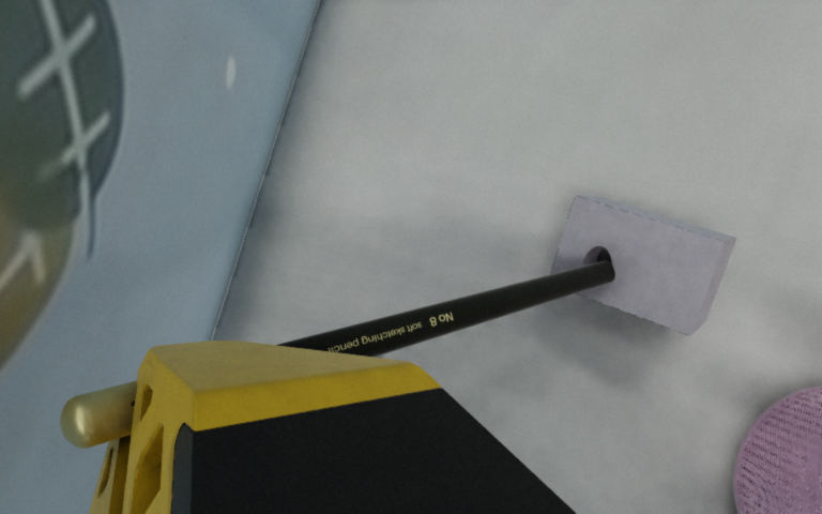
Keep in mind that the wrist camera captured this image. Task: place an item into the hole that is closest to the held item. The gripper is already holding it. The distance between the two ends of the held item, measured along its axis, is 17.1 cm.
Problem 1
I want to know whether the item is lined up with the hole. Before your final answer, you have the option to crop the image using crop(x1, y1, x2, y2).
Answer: crop(550, 220, 660, 330)
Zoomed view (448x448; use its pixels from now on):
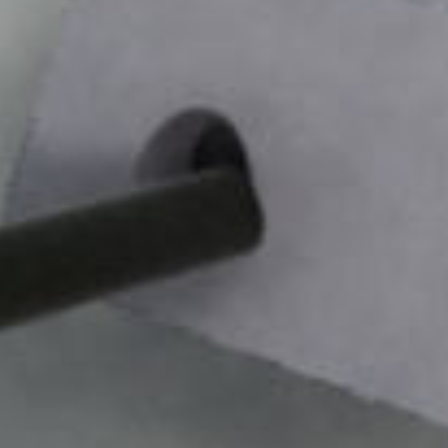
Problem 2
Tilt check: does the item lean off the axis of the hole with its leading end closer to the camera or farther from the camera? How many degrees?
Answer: closer, 10 deg
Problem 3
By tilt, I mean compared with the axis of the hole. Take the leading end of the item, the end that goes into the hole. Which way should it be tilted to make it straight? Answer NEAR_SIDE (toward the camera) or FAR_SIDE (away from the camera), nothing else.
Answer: FAR_SIDE
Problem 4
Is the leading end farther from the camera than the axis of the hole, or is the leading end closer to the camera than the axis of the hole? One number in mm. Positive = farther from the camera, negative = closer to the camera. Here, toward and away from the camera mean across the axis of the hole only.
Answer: -2
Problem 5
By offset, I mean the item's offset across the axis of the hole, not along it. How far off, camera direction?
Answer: 2 mm too close to the camera.
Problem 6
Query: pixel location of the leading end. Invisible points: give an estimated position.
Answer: (222, 214)
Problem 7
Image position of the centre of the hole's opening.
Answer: (194, 168)
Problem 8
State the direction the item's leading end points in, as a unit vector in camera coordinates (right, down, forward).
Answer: [0.64, -0.11, 0.76]
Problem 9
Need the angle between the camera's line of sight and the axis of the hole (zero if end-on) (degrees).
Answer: 15 deg
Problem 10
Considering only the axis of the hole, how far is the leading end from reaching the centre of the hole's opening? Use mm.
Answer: 3 mm
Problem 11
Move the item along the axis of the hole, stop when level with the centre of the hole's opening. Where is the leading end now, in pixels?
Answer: (233, 211)
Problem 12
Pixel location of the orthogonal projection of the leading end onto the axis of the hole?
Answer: (182, 171)
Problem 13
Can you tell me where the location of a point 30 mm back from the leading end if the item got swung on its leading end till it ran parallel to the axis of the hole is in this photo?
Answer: (110, 246)
